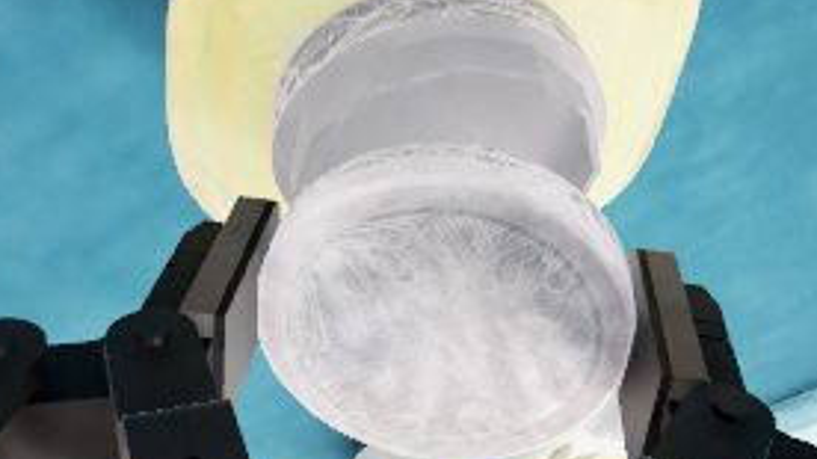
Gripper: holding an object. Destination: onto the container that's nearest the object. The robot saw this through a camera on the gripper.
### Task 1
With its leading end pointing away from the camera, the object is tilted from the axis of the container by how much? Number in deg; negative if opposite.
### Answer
+15
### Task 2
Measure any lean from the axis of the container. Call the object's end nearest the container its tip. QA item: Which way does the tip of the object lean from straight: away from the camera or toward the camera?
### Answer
The tip leans 15° away from the camera.
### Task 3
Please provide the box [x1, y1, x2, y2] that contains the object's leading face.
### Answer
[267, 142, 632, 423]
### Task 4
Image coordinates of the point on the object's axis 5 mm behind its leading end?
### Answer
(444, 316)
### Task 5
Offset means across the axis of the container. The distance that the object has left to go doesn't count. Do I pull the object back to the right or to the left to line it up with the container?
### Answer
right
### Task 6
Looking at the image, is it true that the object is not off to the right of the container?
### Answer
Yes
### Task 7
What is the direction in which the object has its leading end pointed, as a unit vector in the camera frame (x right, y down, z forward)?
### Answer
[0.08, -0.54, 0.84]
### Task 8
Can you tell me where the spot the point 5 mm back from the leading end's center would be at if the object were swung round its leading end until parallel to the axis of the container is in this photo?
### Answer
(452, 320)
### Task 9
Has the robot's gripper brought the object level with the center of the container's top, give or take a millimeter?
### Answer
No
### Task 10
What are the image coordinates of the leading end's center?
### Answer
(447, 296)
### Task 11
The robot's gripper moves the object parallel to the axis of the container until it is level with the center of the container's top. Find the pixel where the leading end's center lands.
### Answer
(429, 213)
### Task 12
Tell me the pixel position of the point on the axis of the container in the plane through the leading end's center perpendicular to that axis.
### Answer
(470, 266)
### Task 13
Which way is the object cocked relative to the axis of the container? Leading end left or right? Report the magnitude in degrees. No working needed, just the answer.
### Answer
12 degrees right
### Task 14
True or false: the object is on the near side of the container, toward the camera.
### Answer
False
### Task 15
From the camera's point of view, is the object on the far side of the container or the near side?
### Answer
The far side
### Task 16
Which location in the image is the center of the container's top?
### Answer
(450, 183)
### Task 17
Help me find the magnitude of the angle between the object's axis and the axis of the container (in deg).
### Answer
19
